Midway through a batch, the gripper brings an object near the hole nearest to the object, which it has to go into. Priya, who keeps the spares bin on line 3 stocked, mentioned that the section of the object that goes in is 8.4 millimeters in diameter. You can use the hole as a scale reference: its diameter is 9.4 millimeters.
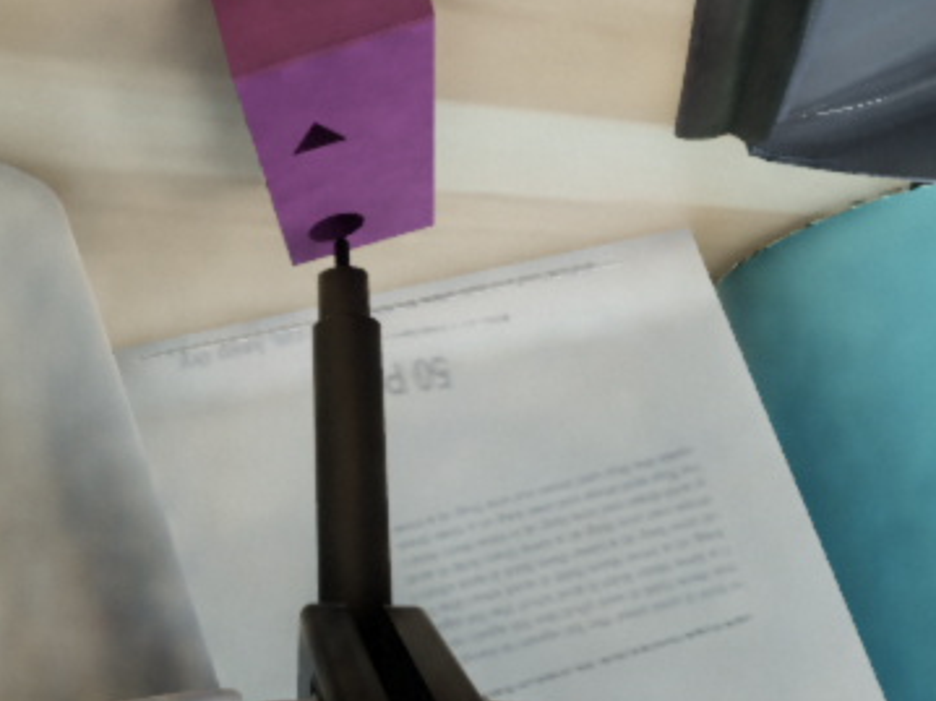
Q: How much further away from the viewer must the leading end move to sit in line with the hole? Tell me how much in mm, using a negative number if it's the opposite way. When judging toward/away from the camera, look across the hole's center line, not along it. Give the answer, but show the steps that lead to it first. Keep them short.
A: Leading end at [341, 237], hole at [336, 227]
Gap along the axis ≈ 1.1 mm
Pushed straight in, it lands at [339, 231]
Its miss has a component of 5.2 px away from the viewer
Scale that way ≈ 2.54 px/mm
Offset = 5.2 / 2.54 = 2.0 mm
Answer: -2.0
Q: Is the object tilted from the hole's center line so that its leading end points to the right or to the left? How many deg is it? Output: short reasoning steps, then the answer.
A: Leading end at [341, 237]
50 mm back along its center line: [351, 535]
If it were straight, that would be at [421, 527]
The difference has a component of 69.4 px to the left
At about 6.55 px/mm, that's 69.4 / 6.55 = 10.6 mm
Its back end leans asin(10.6 / 50) = 12° that way, so its leading end points to the right
Answer: Right, 12 deg
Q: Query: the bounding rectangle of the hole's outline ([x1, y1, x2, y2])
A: [308, 212, 364, 241]
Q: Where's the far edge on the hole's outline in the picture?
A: [339, 239]
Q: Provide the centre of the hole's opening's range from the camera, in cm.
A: 18.6 cm
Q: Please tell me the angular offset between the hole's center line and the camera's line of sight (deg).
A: 65 deg
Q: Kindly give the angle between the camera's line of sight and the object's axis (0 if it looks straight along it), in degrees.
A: 64 deg
